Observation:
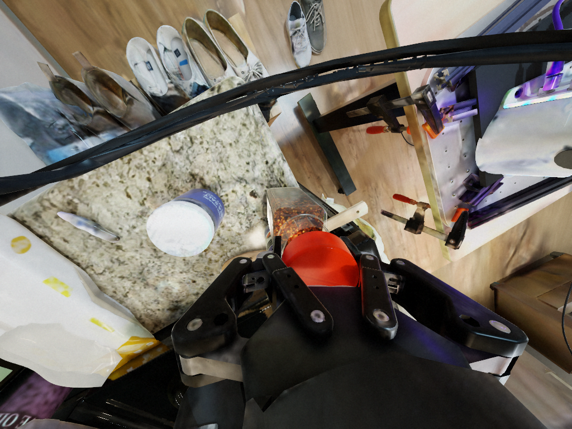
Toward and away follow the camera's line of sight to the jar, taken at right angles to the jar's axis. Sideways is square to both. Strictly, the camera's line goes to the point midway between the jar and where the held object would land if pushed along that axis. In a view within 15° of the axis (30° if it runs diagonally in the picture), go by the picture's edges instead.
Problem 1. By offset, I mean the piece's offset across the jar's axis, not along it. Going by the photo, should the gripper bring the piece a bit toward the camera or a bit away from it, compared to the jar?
A bit toward the camera, 3 mm.

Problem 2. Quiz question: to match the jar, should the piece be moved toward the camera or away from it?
Toward it

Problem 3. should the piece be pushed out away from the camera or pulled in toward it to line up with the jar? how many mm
pulled in toward the camera, 3 mm

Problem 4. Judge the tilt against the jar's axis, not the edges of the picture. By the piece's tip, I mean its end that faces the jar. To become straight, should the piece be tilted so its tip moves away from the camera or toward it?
It should be tilted so its tip moves toward the camera.

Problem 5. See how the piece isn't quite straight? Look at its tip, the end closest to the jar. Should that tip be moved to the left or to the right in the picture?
Left

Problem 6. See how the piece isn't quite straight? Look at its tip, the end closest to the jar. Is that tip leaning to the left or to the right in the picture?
Right

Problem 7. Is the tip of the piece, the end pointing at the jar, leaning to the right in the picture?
Yes
